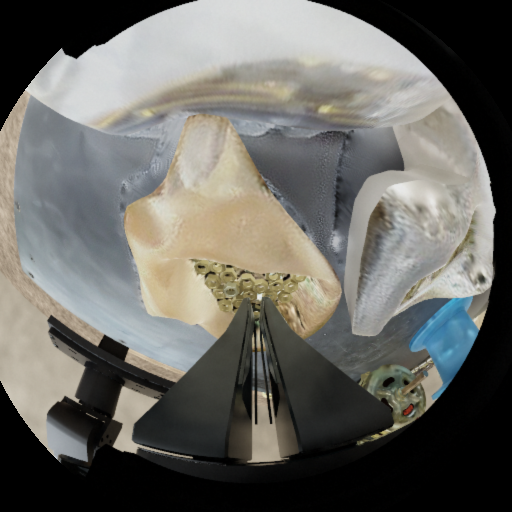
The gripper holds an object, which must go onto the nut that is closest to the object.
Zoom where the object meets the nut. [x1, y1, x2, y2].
[220, 260, 320, 360]
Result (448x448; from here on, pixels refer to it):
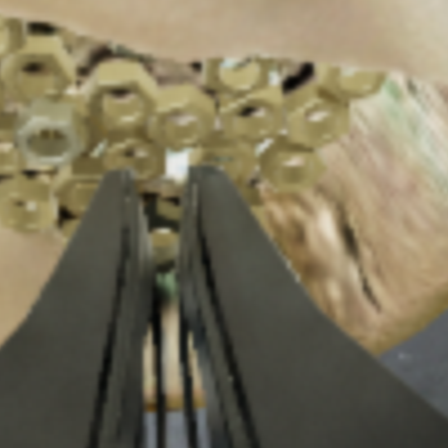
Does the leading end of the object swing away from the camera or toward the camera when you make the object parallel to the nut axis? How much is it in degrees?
Toward, 18°
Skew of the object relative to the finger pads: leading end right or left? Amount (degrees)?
Unclear from this view: somewhere between 29° left and 4° right. A closer look or another angle would help.
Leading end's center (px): [159, 229]
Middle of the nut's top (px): [136, 164]
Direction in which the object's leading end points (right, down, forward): [-0.03, -0.28, 0.96]
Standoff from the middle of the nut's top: 10.9 mm
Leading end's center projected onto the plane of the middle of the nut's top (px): [157, 164]
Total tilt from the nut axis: 18°
